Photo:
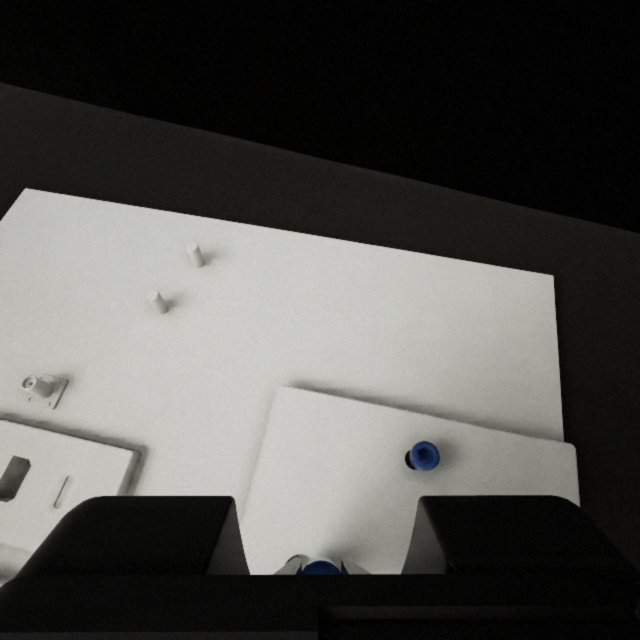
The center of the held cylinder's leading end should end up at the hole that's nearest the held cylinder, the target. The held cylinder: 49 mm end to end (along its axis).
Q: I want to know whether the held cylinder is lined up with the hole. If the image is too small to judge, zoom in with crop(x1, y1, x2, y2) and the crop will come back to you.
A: crop(260, 480, 420, 640)
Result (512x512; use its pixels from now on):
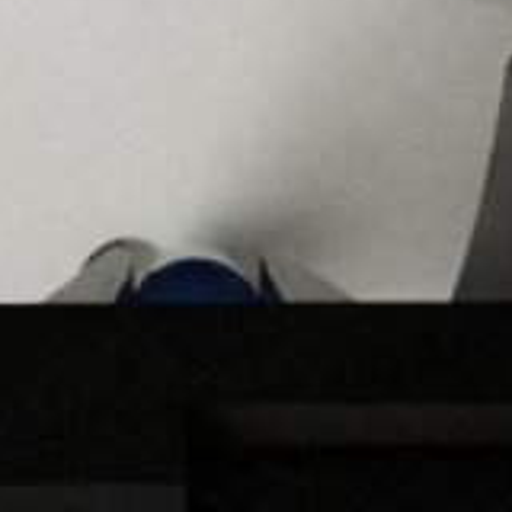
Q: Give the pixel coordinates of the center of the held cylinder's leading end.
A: (197, 315)
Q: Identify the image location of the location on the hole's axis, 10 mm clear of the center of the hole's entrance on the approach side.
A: (124, 321)
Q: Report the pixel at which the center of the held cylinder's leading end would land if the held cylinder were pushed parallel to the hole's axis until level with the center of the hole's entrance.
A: (198, 311)
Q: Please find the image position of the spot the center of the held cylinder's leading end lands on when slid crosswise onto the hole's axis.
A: (127, 313)
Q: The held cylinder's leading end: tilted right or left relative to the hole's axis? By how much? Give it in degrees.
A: Hard to tell from this view: probably between 28 deg left and 13 deg right. I'd look again from closer, or from another side.
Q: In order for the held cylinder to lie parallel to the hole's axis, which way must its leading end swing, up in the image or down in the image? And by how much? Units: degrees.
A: Can't tell exactly from this view: somewhere between 29 deg up and 12 deg down. A closer look or another angle would help.
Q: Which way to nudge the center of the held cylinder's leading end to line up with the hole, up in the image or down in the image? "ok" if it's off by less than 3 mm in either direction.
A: ok
